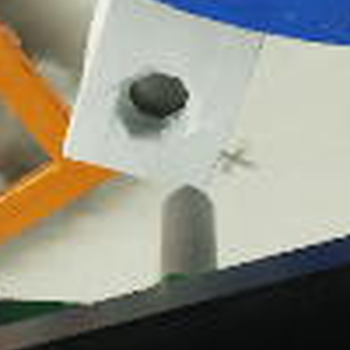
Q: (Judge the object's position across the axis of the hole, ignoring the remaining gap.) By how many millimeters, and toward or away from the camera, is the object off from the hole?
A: 6.6 mm away from the camera.
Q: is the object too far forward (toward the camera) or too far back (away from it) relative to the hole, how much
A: too far back, 6.6 mm
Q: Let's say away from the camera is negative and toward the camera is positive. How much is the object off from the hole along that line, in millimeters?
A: -6.6 mm
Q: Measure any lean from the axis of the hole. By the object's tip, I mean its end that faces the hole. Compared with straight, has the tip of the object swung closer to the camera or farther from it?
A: farther
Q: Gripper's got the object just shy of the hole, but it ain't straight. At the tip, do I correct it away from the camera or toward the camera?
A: Toward
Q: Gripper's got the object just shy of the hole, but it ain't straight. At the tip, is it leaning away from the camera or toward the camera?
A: Away
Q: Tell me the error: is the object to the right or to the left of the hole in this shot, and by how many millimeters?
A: To the right, 3.5 millimeters
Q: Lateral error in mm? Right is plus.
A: 3.5 mm
